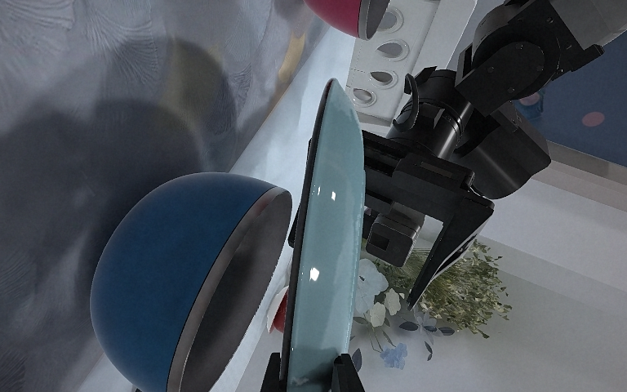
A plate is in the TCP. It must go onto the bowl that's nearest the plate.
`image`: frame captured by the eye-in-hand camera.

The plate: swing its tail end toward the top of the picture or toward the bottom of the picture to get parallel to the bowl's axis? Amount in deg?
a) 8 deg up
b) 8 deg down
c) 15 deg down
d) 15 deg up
c

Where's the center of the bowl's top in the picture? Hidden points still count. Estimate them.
[247, 293]

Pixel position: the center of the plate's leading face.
[313, 256]

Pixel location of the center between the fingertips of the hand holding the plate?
[309, 362]

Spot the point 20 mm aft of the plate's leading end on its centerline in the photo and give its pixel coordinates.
[351, 261]

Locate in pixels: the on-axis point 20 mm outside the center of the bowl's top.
[280, 308]

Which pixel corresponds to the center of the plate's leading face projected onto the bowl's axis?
[291, 313]

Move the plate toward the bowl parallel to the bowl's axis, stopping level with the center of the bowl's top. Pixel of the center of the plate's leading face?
[267, 237]
